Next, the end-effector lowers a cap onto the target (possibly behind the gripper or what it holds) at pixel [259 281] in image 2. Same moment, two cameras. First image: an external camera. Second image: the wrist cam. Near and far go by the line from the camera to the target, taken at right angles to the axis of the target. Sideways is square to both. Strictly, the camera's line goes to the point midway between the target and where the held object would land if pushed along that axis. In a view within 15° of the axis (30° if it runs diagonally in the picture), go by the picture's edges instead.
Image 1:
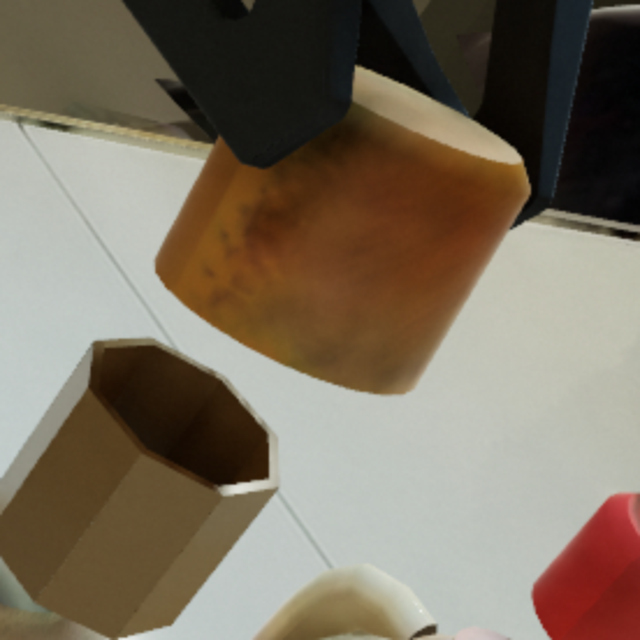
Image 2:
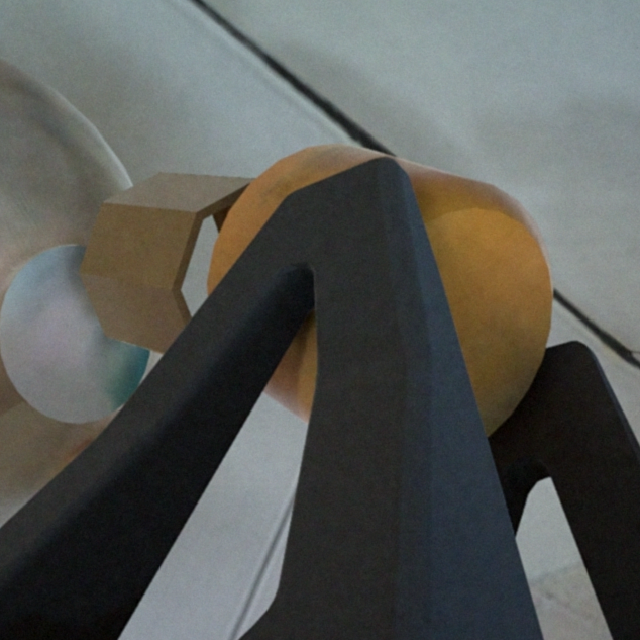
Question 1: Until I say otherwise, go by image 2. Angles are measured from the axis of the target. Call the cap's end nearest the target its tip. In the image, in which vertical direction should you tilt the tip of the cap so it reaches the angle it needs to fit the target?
Down

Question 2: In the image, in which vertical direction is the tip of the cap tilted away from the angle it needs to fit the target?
Up

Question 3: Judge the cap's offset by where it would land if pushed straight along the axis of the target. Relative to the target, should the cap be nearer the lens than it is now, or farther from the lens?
Farther

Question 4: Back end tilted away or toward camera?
toward

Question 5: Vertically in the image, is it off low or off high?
High

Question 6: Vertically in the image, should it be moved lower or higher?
Lower

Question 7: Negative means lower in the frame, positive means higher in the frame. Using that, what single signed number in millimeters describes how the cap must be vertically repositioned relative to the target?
-2.3 mm
